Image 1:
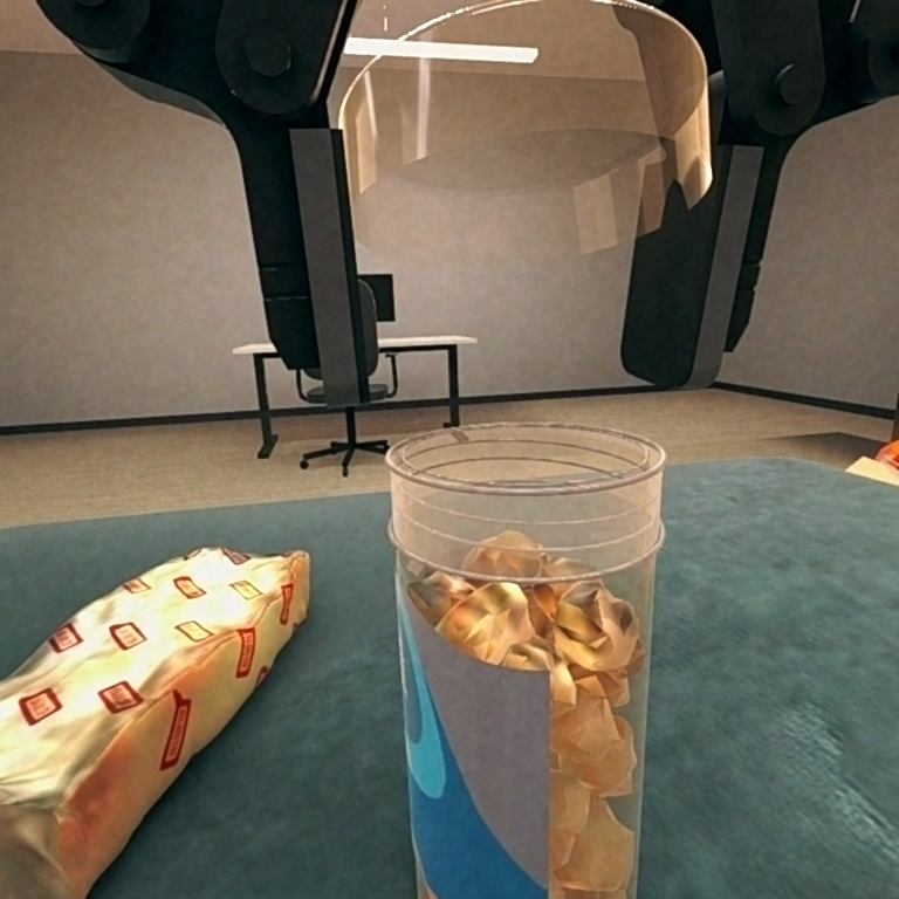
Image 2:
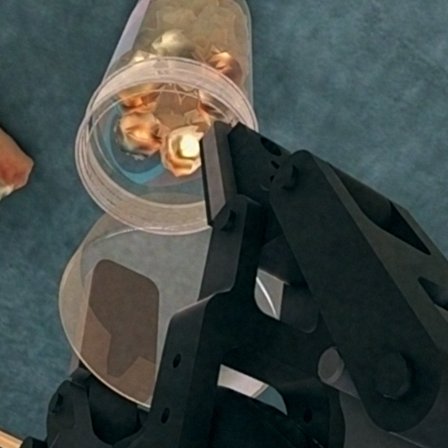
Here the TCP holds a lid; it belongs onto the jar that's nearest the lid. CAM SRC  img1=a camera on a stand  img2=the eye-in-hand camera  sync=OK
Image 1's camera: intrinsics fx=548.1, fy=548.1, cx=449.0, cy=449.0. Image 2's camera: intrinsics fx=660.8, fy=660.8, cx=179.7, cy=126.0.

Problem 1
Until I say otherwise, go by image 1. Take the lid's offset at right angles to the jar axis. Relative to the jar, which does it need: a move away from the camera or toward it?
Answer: away

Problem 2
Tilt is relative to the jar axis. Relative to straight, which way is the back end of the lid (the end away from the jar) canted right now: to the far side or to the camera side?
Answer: Far side

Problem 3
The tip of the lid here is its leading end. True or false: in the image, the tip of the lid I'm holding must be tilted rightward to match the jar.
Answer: False

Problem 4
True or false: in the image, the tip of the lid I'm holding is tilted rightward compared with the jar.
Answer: True

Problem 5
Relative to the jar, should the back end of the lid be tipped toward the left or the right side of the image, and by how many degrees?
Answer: Toward the right side, 3 degrees
